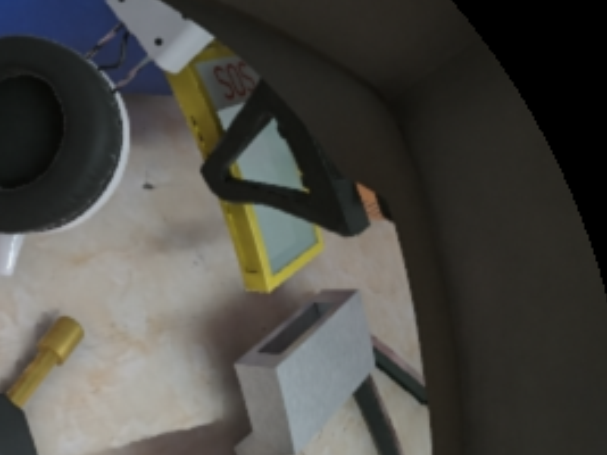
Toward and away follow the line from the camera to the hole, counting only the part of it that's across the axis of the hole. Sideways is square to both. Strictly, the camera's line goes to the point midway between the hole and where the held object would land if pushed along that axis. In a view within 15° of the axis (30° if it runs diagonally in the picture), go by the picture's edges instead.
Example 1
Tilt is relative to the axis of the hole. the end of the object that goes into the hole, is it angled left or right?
left

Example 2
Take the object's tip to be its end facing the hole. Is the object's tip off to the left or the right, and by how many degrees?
The left, 5°

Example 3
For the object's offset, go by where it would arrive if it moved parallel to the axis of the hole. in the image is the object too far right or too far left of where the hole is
too far right

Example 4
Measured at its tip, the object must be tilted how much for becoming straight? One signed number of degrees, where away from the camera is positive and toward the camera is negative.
-4°
